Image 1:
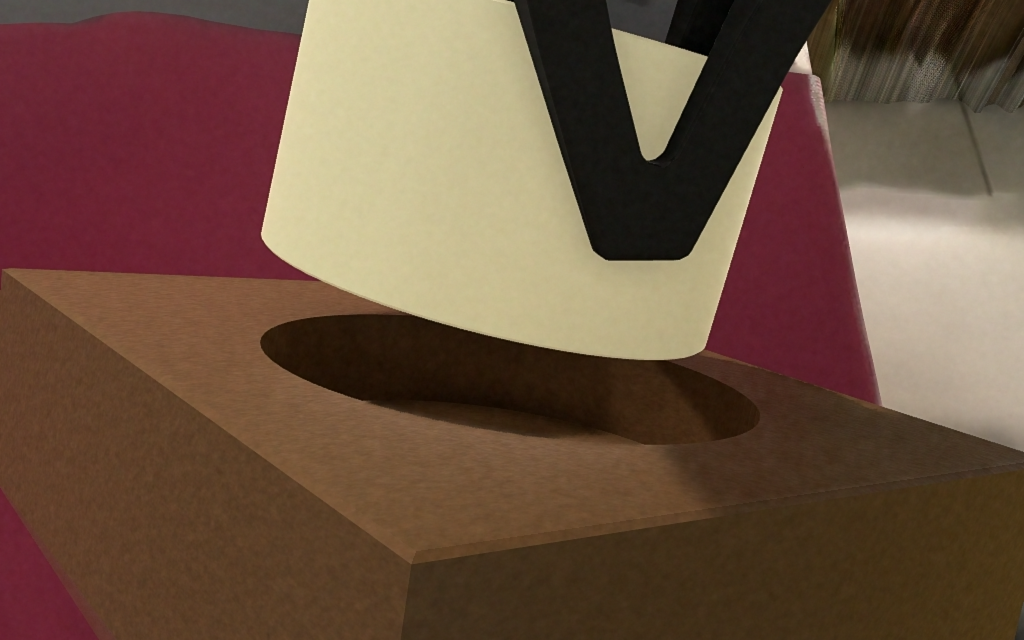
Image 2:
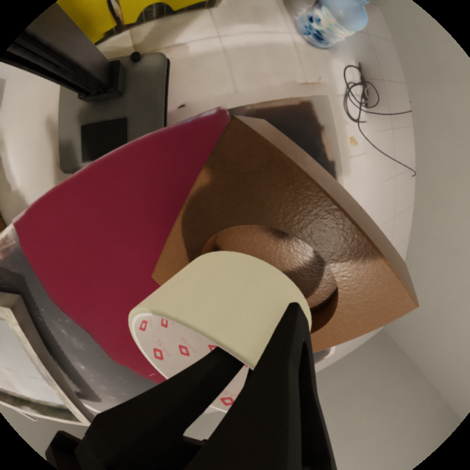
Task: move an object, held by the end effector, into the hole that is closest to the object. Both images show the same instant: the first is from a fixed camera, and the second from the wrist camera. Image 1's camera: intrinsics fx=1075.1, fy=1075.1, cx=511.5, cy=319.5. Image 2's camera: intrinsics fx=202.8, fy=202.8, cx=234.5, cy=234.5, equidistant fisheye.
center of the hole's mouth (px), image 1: (511, 367)
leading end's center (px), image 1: (486, 283)
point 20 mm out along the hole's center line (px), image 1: (528, 259)
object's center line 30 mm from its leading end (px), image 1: (526, 127)
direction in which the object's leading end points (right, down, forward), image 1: [-0.25, 0.95, 0.21]
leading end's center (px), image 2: (240, 314)
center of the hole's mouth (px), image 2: (262, 293)
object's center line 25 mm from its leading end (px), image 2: (220, 344)
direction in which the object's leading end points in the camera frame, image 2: [0.42, -0.36, 0.83]
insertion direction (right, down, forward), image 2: [0.44, -0.46, 0.77]
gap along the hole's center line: 13 mm
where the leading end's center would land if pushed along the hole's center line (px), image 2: (248, 299)
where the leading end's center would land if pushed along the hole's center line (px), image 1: (476, 350)

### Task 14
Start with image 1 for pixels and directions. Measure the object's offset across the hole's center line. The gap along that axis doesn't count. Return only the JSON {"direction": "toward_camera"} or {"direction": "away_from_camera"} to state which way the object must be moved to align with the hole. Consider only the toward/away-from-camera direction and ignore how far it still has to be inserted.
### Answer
{"direction": "toward_camera"}

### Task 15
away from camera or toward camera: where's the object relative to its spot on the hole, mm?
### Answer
away from camera, 11 mm

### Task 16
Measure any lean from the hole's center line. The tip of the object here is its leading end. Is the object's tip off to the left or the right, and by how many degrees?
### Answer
The left, 6°

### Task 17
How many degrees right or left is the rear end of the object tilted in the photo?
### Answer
6° right.

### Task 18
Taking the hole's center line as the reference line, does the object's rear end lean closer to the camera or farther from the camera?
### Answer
closer
